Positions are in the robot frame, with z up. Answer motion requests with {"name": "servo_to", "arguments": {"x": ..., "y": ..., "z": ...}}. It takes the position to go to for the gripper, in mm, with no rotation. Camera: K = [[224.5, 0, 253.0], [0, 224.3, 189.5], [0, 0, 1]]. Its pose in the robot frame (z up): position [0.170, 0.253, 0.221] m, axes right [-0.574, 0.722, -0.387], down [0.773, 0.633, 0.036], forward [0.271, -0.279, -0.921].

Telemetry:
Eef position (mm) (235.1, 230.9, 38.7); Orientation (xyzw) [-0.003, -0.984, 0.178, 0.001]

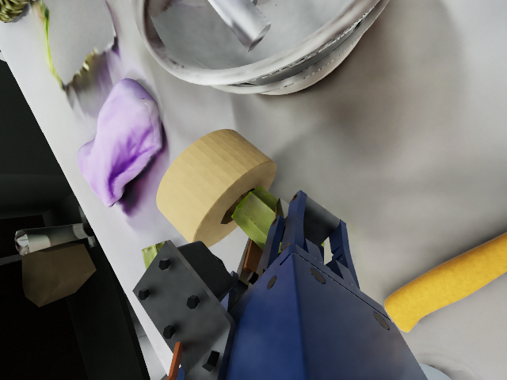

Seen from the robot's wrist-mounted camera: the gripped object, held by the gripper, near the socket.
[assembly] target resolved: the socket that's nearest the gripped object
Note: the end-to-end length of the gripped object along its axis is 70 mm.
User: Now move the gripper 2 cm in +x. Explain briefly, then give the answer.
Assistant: Now at (235.1, 230.9, 38.7)
Move by (20.0, 0.0, 0.0)
x: 235.1 + 20.0 = 255.1
y: 230.9 + 0.0 = 230.9
z: 38.7 + 0.0 = 38.7
Final answer: {"name": "servo_to", "arguments": {"x": 255.1, "y": 230.9, "z": 38.7}}
